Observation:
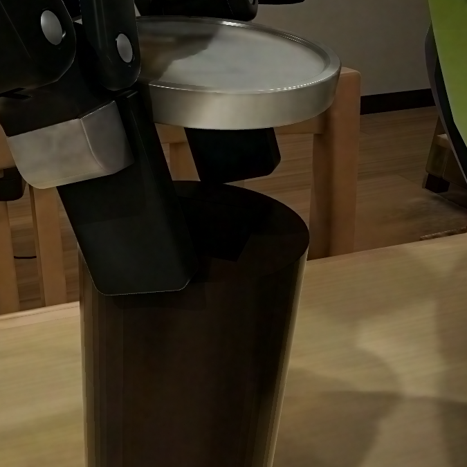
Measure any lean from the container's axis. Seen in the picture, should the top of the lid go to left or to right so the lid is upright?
left
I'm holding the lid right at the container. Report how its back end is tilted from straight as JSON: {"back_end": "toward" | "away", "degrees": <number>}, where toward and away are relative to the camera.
{"back_end": "toward", "degrees": 3.7}
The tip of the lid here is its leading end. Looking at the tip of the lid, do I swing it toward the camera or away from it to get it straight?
Toward
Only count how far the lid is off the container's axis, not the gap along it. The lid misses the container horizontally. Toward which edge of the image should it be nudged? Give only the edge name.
right
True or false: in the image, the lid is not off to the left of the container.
False
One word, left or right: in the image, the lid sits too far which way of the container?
left
